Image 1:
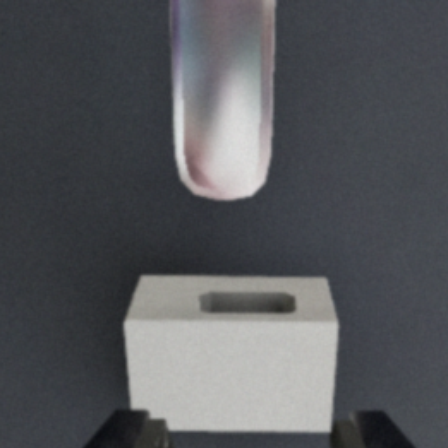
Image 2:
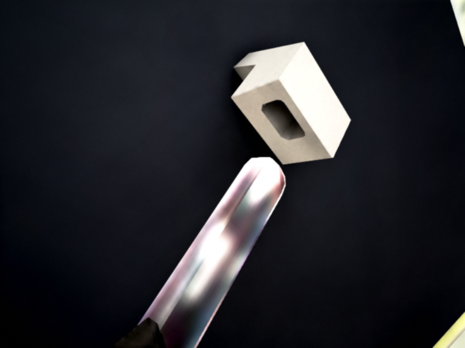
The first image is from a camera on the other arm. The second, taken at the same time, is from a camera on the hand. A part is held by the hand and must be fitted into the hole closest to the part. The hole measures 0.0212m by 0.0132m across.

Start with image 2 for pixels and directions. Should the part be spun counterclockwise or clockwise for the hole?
Counterclockwise
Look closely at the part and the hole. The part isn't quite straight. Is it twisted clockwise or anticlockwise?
clockwise
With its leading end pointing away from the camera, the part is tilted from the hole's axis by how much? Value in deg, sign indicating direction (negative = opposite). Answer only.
-1
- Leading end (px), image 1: (223, 196)
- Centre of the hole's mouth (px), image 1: (247, 302)
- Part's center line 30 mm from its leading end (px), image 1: (223, 19)
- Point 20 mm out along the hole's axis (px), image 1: (247, 207)
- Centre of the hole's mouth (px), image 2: (282, 121)
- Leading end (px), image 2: (272, 165)
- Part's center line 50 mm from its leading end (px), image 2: (204, 275)
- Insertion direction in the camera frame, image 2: [0.48, -0.73, 0.48]
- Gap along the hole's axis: 22.8 mm
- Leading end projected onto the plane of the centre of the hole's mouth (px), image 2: (294, 127)
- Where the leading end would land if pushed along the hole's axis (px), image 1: (225, 307)
